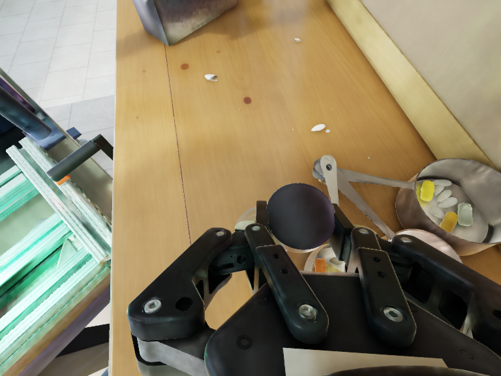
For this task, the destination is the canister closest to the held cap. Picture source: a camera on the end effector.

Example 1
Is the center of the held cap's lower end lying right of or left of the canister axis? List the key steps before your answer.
Lower end at (297, 219), canister at (262, 231)
Gap along the axis ≈ 7.3 mm
Pushed straight on, it lands at (295, 222)
Its miss has a component of 30.4 px right
Scale that way ≈ 1.45 px/mm
Offset = 30.4 / 1.45 = 21.0 mm
So: Right
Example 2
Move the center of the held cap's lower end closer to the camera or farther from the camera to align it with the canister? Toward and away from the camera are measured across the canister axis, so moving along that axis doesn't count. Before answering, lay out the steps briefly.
Lower end at (297, 219), canister at (262, 231)
Gap along the axis ≈ 7.3 mm
Pushed straight on, it lands at (295, 222)
Its miss has a component of 18.0 px farther from the camera
Scale that way ≈ 1.38 px/mm
Offset = 18.0 / 1.38 = 13.0 mm
So: Closer
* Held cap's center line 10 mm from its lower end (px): (300, 214)
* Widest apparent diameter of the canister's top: 56 px
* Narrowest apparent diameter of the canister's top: 53 px
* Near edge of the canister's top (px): (253, 259)
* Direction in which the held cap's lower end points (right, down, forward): [0.01, 0.42, 0.91]
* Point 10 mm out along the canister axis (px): (262, 227)
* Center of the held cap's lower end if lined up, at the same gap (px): (262, 228)
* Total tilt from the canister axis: 2 degrees
